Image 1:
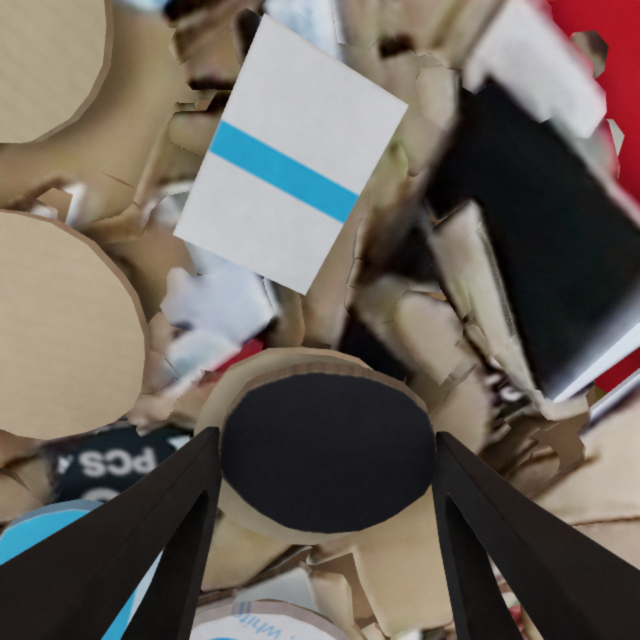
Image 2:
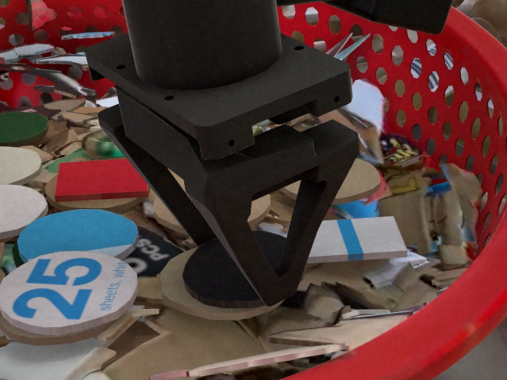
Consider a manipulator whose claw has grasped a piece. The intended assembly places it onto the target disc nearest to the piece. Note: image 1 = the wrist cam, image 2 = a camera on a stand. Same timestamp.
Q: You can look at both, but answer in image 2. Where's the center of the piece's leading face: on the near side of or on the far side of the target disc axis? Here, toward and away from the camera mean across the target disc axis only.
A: near side
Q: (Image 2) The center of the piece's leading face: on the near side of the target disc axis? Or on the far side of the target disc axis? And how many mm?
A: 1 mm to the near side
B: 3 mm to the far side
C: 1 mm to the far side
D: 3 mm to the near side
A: D
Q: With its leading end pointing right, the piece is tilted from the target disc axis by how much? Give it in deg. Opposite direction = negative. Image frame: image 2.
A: 6.0
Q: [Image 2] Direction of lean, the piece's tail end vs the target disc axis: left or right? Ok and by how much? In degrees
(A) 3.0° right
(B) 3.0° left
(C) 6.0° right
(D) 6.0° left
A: D
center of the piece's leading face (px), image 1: [327, 449]
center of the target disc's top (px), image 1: [302, 456]
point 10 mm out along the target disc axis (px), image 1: [299, 481]
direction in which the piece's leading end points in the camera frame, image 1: [0.03, -0.46, 0.89]
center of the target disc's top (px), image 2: [227, 275]
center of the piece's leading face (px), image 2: [244, 271]
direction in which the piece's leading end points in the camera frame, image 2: [0.12, 0.86, 0.50]
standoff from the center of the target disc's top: 4 mm
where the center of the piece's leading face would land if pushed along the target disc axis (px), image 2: [244, 278]
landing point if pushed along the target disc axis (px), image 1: [327, 440]
